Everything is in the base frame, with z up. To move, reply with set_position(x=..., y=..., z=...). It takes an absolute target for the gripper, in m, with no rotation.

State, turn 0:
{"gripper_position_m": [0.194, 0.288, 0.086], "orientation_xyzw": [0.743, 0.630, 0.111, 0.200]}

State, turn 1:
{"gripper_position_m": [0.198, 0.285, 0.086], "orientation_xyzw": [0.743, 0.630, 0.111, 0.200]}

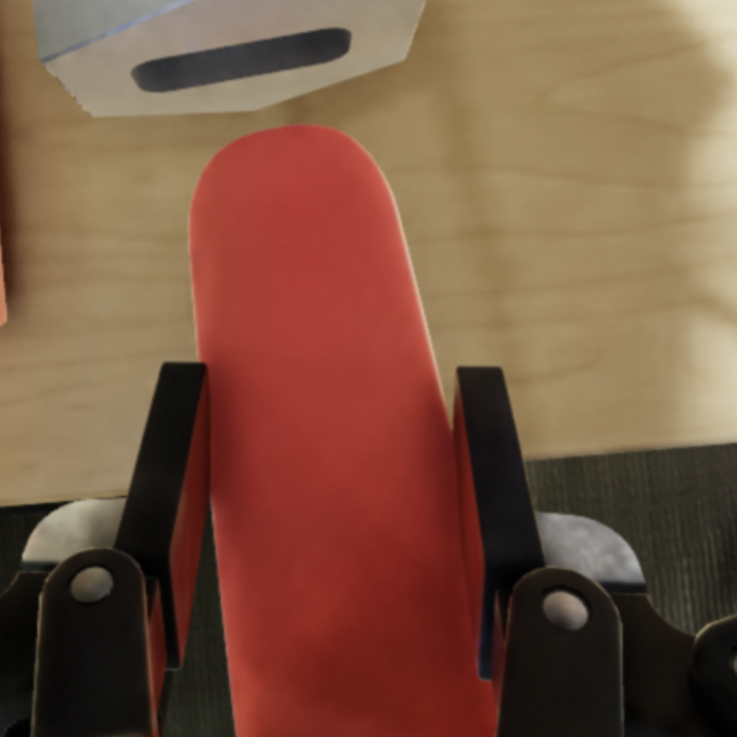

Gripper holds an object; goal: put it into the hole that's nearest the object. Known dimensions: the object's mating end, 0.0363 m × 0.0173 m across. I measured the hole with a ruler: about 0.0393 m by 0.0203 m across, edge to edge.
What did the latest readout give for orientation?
[0.743, 0.630, 0.111, 0.200]
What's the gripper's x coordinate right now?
0.198
